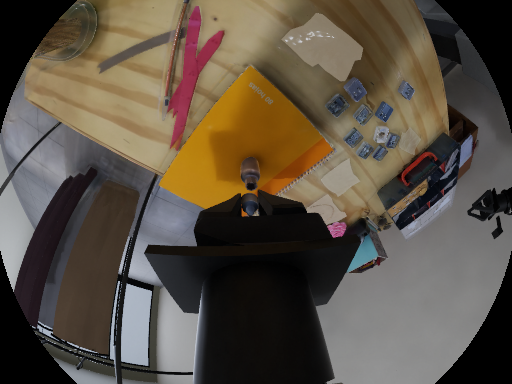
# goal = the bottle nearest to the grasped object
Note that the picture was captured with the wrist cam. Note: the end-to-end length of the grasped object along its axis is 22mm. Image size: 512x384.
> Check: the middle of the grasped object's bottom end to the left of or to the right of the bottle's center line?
Left
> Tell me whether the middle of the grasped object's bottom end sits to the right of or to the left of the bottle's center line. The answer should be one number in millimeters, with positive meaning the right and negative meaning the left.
-4
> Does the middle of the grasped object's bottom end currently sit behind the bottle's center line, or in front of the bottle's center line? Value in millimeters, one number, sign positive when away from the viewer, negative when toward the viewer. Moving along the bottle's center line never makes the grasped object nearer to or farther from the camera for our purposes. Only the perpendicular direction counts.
+3
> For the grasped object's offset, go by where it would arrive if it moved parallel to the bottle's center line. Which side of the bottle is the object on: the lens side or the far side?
the far side
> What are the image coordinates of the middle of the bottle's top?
(251, 186)
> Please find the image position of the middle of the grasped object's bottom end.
(249, 199)
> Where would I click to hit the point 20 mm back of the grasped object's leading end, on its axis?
(250, 212)
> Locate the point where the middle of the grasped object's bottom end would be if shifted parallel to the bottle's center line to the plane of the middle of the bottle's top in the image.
(248, 188)
